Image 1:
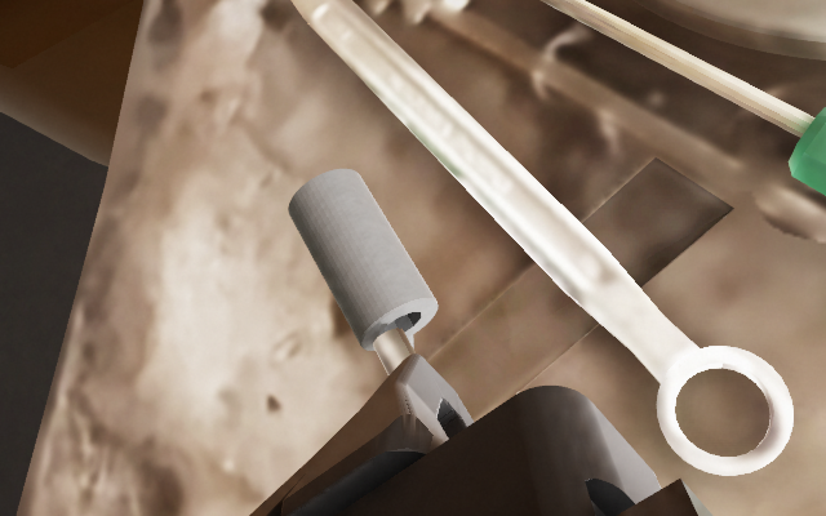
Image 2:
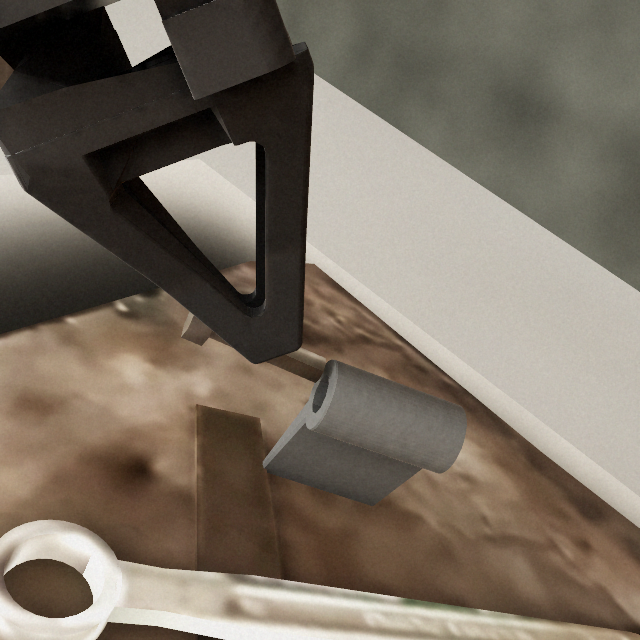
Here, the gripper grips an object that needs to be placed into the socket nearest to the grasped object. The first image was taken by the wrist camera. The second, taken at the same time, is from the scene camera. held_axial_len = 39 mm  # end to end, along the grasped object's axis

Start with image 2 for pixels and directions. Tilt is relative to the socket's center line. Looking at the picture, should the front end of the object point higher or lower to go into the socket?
higher

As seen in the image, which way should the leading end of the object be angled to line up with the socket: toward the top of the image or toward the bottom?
top

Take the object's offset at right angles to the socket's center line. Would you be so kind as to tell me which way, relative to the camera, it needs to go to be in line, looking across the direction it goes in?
Away from the camera

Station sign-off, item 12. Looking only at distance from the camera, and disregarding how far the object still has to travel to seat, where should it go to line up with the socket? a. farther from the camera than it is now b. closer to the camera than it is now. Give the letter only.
a

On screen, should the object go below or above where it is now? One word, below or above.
below

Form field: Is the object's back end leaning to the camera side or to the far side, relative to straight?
The back end leans 2° to the camera side.
